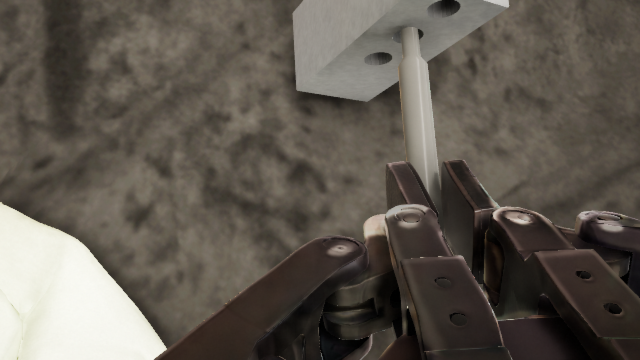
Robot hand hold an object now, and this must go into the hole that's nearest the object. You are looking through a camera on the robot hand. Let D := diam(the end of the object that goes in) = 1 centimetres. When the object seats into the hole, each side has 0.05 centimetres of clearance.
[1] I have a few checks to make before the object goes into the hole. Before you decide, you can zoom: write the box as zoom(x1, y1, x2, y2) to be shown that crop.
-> zoom(310, 0, 450, 140)
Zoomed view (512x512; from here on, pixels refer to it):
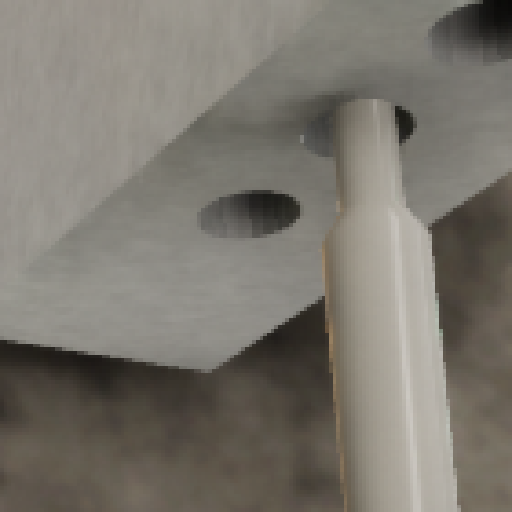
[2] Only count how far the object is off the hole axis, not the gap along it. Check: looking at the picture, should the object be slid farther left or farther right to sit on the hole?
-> Farther left
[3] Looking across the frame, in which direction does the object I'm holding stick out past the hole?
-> To the right.
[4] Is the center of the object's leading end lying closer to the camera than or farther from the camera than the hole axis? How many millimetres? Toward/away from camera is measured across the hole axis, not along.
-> 6.2 mm closer
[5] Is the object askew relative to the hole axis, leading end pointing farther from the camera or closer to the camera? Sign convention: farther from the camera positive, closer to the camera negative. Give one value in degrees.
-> -1
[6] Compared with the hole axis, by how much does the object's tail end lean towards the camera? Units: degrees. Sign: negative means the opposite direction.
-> -1
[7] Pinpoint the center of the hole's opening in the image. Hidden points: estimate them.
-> [358, 132]
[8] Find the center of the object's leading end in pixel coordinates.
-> [362, 114]
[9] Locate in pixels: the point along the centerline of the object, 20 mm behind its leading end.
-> [381, 311]
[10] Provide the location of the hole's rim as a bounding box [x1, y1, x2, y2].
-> [301, 102, 415, 159]
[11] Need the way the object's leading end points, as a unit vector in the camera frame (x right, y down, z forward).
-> [-0.05, -0.97, 0.23]
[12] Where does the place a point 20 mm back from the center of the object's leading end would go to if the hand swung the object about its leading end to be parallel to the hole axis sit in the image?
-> [383, 309]
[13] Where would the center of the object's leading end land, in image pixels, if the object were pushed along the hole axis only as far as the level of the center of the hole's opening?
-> [361, 99]
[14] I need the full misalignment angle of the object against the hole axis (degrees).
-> 1
